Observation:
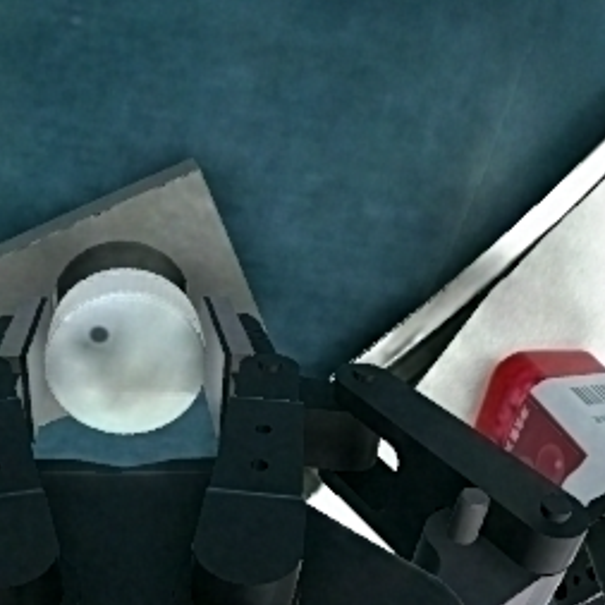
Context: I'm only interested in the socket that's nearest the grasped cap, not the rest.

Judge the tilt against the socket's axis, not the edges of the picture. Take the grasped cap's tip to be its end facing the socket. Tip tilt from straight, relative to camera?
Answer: 5° away from the camera.
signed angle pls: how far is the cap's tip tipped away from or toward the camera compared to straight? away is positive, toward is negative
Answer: +5°
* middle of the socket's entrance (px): (121, 304)
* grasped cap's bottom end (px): (125, 338)
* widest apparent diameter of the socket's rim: 137 px
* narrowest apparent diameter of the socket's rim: 121 px
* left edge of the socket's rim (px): (53, 307)
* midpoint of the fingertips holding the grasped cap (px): (125, 338)
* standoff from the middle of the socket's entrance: 21 mm
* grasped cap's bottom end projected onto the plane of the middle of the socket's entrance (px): (123, 303)
